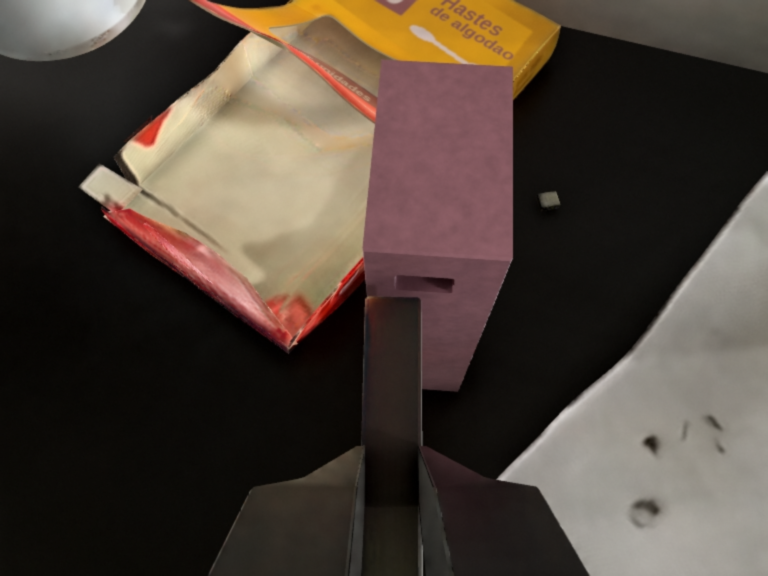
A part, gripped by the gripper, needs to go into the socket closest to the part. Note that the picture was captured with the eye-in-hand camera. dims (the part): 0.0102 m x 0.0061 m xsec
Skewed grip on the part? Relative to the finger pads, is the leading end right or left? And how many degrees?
Right, 1°
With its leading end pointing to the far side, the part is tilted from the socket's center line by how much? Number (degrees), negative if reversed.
-3
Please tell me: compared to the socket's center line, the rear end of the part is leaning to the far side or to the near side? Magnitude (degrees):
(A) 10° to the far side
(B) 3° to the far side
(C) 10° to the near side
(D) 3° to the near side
B
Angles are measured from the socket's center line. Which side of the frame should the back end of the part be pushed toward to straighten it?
Left
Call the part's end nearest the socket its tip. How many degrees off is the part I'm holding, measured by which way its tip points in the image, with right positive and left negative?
-4°
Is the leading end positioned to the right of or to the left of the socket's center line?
Left
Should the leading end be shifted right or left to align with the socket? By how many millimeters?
Right, 5.6 mm
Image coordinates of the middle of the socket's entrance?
[424, 284]
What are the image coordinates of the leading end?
[393, 300]
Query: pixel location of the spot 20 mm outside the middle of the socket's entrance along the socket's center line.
[418, 390]
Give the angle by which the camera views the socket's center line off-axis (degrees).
67°
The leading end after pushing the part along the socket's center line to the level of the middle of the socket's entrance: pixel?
[394, 282]
